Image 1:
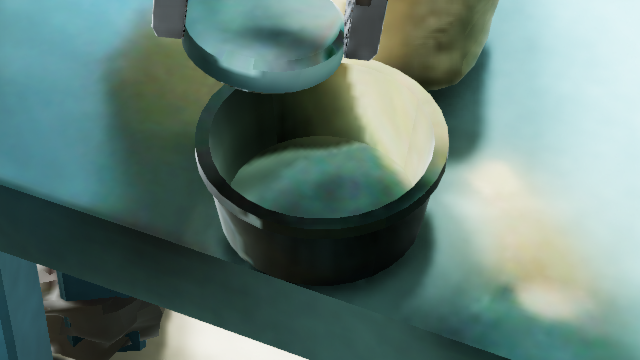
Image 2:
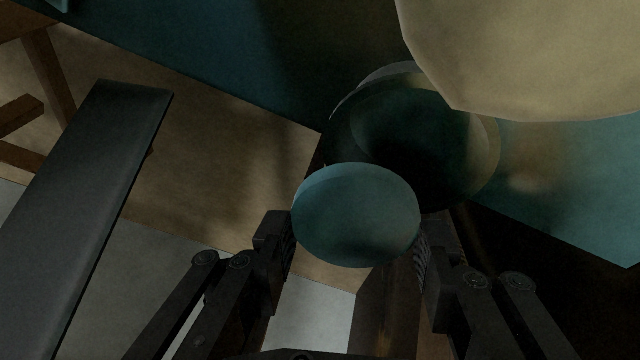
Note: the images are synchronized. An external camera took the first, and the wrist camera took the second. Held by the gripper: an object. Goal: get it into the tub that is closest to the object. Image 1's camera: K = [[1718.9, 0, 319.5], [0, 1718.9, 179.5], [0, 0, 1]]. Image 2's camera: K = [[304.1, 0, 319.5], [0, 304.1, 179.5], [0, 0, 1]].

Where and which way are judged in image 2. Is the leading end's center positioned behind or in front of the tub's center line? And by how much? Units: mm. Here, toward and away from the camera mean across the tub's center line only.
0.1 mm behind
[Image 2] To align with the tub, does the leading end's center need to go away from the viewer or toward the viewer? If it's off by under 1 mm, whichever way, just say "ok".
ok
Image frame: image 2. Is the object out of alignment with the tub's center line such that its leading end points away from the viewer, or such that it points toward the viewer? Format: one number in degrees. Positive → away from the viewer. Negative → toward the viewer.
4.9
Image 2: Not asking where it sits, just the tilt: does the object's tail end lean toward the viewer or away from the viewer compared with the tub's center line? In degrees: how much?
4.9° toward
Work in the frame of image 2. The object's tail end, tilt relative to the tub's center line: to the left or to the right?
Right
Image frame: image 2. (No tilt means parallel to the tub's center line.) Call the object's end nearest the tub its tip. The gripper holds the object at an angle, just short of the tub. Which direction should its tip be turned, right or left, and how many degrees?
Right, 7.2 degrees
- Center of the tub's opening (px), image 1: (321, 136)
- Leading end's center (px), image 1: (261, 47)
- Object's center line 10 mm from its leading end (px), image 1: (266, 17)
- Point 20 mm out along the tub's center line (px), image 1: (321, 84)
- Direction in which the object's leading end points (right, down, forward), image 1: [-0.13, 0.75, 0.65]
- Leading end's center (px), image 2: (354, 208)
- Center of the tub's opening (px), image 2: (404, 158)
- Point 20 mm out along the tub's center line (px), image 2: (401, 190)
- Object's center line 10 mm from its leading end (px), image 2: (353, 229)
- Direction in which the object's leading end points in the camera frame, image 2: [0.11, -0.62, 0.78]
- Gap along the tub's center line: 32.6 mm
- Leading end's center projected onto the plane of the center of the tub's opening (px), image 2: (365, 153)
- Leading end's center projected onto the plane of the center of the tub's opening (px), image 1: (264, 134)
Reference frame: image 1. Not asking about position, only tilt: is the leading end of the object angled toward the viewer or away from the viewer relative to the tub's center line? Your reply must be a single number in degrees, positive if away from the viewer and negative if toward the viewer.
-4.4
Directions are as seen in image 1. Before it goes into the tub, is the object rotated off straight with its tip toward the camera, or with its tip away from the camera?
It's rotated with its tip toward the camera.
